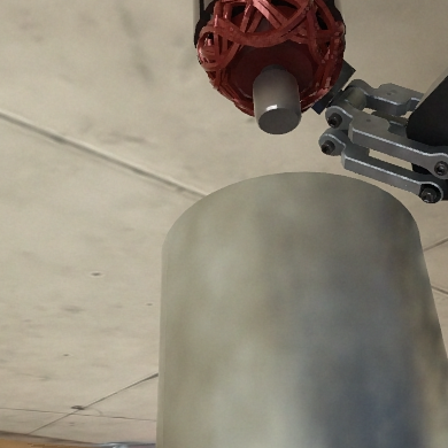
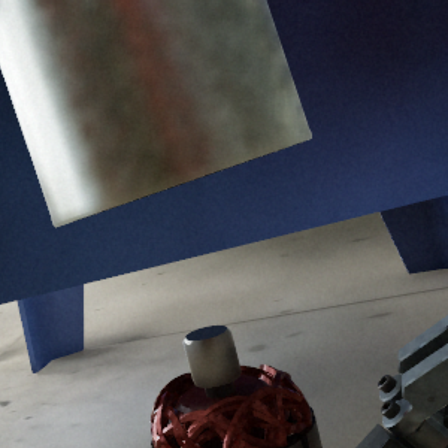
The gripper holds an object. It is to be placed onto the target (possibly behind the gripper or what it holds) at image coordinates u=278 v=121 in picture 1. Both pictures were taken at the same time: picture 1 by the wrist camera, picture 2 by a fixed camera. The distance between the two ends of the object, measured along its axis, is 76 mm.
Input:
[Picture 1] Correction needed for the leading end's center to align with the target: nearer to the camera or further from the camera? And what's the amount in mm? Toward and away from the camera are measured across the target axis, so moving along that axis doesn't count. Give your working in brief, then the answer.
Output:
Picture 1: leading end at [292, 260], target at [278, 121]
Picture 2: leading end at [180, 184], target at [206, 332]
Let g be the gap along the axis, d the offset away from picture 1's camera, and s the offset to the right in picture 1
s ≈ 0.0 mm
In picture 1 it looks 30.9 mm out along the axis: 0.78 g + 0.63 d = 30.9
In picture 2 it looks 33.1 mm out along the axis: 0.96 g - 0.24 d + 0.15 s = 33.1
Solving: g = 35.7 mm, d = 4.9 mm
Answer: 4.9 mm nearer
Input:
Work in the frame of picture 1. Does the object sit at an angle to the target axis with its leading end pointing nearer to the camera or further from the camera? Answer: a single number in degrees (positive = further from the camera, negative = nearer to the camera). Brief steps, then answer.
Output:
If it were straight, the object would be seen about 64° from end-on
It's seen about 55° from end-on
Its back end leans 64 - 55 = 9° nearer to the camera, so its leading end points further from the camera
Answer: 9
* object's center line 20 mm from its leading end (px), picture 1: [300, 336]
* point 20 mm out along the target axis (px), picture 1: [285, 190]
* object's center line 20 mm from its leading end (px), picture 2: [151, 97]
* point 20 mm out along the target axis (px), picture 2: [185, 251]
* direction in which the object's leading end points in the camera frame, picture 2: [0.33, 0.94, 0.06]
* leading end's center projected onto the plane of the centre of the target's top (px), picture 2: [218, 335]
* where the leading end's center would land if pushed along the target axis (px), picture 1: [280, 134]
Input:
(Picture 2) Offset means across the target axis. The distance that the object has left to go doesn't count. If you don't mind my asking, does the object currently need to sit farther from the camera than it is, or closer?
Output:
farther
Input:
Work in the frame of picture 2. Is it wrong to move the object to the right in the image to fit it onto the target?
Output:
Yes
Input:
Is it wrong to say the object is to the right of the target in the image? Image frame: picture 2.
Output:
No
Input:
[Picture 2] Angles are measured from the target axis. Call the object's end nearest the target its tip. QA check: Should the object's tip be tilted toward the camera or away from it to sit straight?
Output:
The tip should be tilted 7° away from the camera.
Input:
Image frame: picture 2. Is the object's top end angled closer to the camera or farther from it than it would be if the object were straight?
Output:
It's angled farther from the camera.
